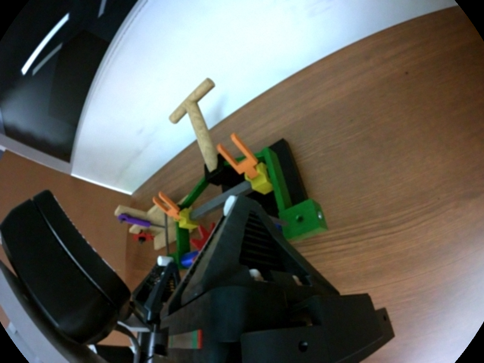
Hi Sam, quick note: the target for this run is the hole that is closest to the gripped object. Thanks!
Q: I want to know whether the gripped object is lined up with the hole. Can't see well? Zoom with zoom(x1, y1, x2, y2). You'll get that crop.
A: zoom(230, 190, 330, 290)
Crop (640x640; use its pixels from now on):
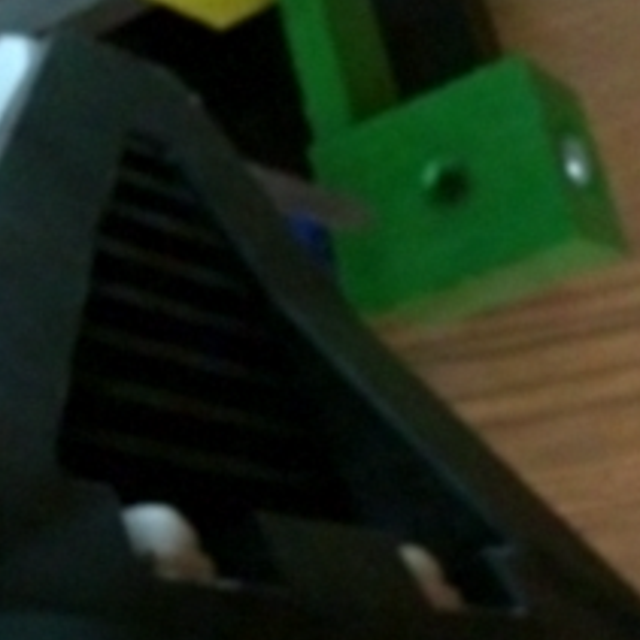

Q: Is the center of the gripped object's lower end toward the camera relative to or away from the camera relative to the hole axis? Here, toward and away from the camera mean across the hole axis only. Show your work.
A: Leading end at (373, 220), hole at (447, 184)
Gap along the axis ≈ 22.1 mm
Pushed straight in, it lands at (443, 238)
Its miss has a component of 12.2 px toward the camera
Scale that way ≈ 6.39 px/mm
Offset = 12.2 / 6.39 = 1.9 mm
So: toward

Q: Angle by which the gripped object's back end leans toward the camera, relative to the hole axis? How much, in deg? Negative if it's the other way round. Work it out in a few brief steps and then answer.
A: If it were straight, the gripped object would be seen about 28° from end-on
It's seen about 48° from end-on
Its back end leans 48 - 28 = 20° away from the camera, so its leading end points toward the camera
So: -20

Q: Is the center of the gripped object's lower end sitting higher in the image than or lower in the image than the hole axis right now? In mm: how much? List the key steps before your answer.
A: Leading end at (373, 220), hole at (447, 184)
Gap along the axis ≈ 22.1 mm
Pushed straight in, it lands at (443, 238)
Its miss has a component of 52.5 px down in the image
Scale that way ≈ 7.12 px/mm
Offset = 52.5 / 7.12 = 7.4 mm
So: lower, 7.4 mm

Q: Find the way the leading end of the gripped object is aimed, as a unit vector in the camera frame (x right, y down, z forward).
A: [0.84, 0.34, 0.42]

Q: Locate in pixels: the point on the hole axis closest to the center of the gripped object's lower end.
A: (378, 160)

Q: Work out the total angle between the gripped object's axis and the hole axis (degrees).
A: 20°
